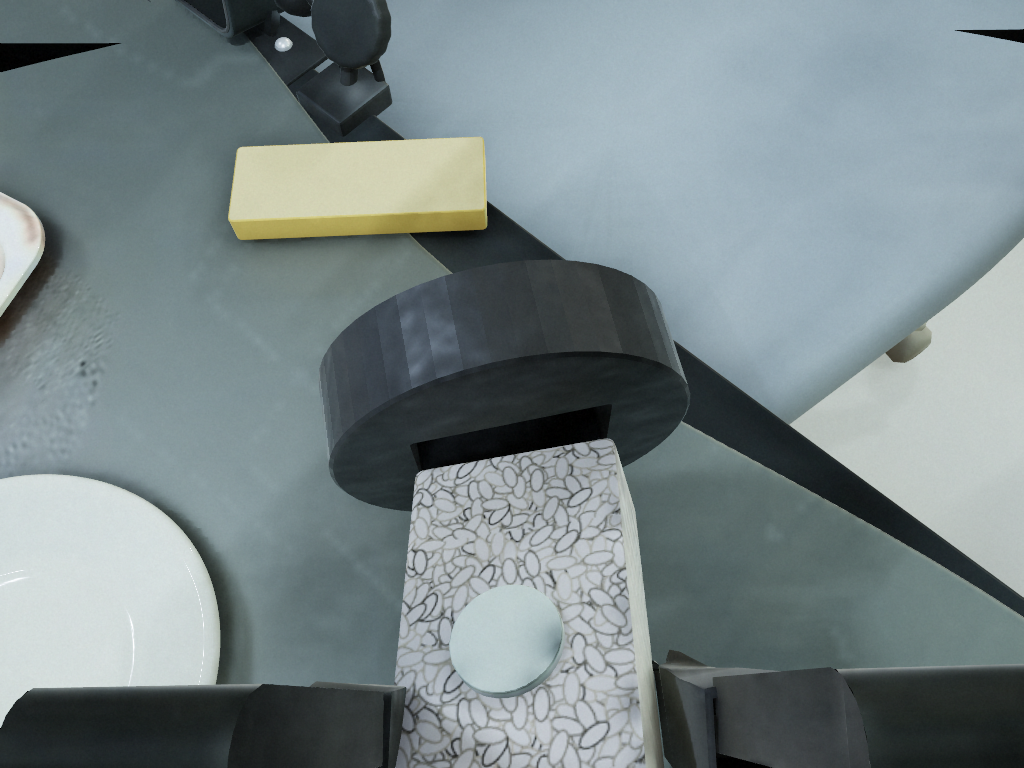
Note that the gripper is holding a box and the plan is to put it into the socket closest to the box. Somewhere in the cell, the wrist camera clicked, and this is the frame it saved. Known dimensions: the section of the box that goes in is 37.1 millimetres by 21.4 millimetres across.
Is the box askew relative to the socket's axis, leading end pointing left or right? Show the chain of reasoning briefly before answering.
Leading end at (527, 488)
30 mm back along its center line: (528, 634)
If it were straight, that would be at (563, 649)
The difference has a component of 30.0 px left
At about 5.93 px/mm, that's 30.0 / 5.93 = 5.1 mm
Its back end leans asin(5.1 / 30) = 10° that way, so its leading end points right
Answer: Right
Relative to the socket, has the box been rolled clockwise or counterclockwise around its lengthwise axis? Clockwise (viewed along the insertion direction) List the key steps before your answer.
Across its leading end, its midline runs from (433, 503) to (624, 472)
Matched to the socket, that would run from (429, 491) to (626, 484)
So it's rolled about 12° counterclockwise
Answer: Counterclockwise
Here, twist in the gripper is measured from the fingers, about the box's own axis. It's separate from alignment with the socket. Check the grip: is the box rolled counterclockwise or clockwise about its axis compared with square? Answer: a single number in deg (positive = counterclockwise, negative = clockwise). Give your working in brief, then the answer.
Across its leading end, its midline runs from (433, 503) to (624, 472)
Square in the fingers, that would run from (428, 490) to (626, 486)
So it's rolled about 14° counterclockwise
Answer: +14
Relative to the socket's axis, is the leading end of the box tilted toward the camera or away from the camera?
Away
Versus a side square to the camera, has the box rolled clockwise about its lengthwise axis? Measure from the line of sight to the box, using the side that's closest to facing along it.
No
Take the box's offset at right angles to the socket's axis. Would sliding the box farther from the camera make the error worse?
No
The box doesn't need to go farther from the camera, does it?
Yes, it does.
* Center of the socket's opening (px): (513, 446)
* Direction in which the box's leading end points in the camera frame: [0.00, -0.72, 0.70]
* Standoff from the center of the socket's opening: 9.9 mm
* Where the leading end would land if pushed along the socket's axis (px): (516, 440)
